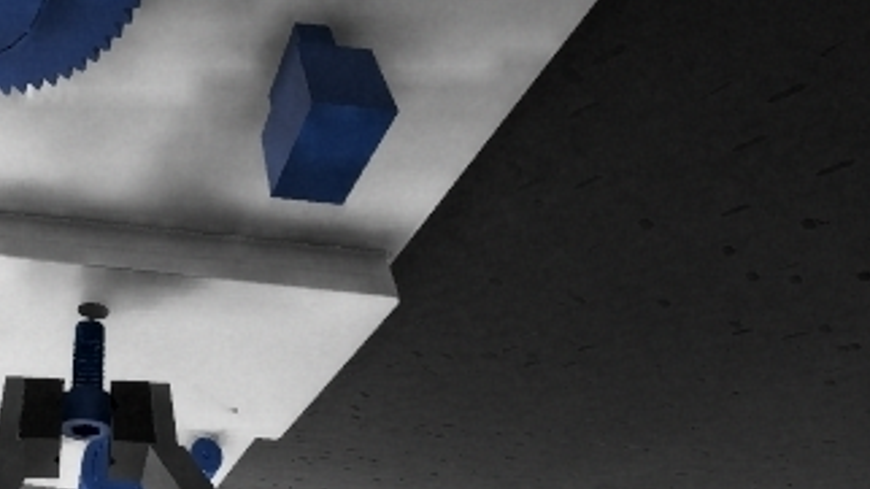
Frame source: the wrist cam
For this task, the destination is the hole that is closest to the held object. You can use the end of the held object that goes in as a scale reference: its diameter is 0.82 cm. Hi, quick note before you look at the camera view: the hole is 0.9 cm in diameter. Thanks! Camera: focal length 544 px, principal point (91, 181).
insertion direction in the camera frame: [0.10, -0.73, 0.68]

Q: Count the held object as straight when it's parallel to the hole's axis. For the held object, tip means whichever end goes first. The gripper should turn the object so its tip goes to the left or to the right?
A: So the tip goes to the right.

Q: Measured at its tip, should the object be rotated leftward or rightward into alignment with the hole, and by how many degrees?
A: Rightward, 4°
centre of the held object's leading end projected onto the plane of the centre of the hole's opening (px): (91, 314)

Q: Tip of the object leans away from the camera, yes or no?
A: Yes

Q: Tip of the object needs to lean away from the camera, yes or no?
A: No
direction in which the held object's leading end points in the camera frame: [0.03, -0.68, 0.74]
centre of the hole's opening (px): (93, 311)
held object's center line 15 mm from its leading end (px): (87, 377)
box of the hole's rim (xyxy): [77, 302, 109, 319]

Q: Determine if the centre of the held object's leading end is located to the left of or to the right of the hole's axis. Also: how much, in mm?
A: 0.5 mm left
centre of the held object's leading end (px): (90, 326)
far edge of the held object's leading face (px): (89, 334)
